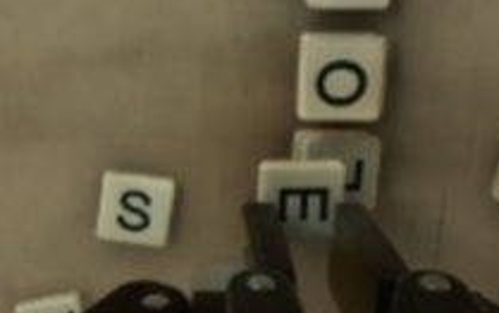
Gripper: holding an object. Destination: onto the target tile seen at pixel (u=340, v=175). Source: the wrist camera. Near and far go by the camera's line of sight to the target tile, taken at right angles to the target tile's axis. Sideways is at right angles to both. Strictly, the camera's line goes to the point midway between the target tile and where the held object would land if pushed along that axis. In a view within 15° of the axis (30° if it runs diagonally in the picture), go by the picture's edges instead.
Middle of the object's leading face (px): [299, 198]
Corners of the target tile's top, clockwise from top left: [304, 138], [383, 139], [375, 211], [300, 211]
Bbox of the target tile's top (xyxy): [300, 138, 383, 211]
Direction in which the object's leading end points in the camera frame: [0.00, -0.29, 0.96]
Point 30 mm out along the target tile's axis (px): [371, 221]
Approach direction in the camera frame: [0.03, -0.31, 0.95]
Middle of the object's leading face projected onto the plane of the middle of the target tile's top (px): [289, 178]
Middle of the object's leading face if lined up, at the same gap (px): [354, 195]

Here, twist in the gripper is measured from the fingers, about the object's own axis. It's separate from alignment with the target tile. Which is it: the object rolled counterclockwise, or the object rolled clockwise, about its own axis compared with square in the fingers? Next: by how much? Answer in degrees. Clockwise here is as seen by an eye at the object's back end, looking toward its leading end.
1.0 degrees counterclockwise

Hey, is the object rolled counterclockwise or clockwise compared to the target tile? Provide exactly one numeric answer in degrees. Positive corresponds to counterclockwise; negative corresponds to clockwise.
1.0
